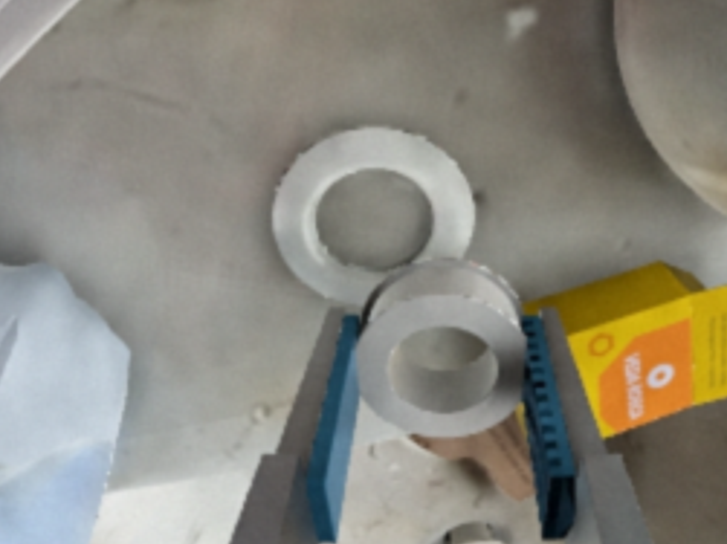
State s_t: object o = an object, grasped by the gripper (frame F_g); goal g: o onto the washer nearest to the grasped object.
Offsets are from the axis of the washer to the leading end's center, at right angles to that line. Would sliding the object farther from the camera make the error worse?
Yes
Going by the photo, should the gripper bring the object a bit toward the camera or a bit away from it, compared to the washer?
A bit toward the camera, 13.9 mm.
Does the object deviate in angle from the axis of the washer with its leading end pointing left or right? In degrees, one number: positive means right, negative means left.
9
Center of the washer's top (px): (374, 222)
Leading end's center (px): (443, 330)
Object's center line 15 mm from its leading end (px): (442, 370)
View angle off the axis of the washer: 25°
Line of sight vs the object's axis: 33°
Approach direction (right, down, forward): [-0.20, -0.40, 0.90]
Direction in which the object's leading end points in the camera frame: [-0.03, -0.38, 0.92]
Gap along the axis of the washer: 0.0331 m
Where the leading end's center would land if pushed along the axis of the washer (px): (422, 260)
